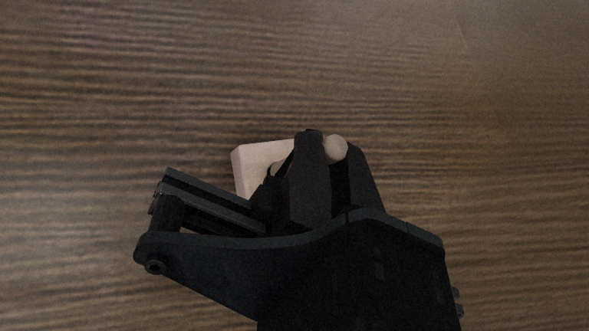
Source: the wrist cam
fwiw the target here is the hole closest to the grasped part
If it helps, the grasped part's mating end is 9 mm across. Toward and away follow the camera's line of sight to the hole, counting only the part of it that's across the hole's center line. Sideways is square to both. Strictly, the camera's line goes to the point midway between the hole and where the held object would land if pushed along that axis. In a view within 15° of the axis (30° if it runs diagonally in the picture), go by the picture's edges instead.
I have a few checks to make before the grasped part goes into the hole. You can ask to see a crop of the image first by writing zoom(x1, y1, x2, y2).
zoom(240, 130, 340, 230)
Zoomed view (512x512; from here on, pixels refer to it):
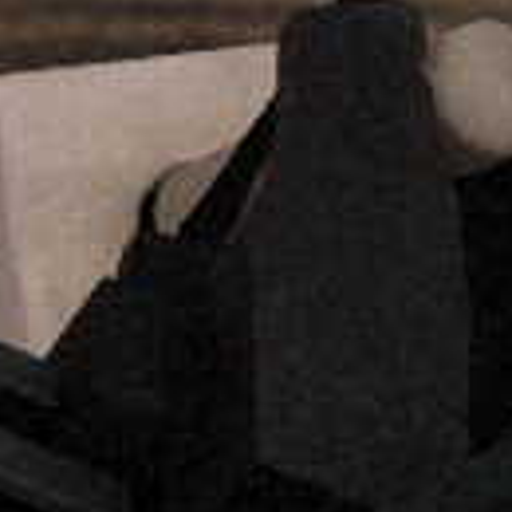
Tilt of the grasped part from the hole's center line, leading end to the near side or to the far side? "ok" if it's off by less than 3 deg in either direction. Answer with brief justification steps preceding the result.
Leading end at [207, 218]
30 mm back along its center line: [366, 139]
If it were straight, that would be at [338, 154]
The difference has a component of 31.4 px to the far side
At about 13.21 px/mm, that's 31.4 / 13.21 = 2.4 mm
Its tail end leans asin(2.4 / 30) = 5° that way, so its leading end points to the near side
Answer: Near side
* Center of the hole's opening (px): [199, 223]
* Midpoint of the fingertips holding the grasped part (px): [387, 162]
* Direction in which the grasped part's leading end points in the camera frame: [-0.39, 0.19, 0.90]
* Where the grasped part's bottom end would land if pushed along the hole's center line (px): [195, 224]
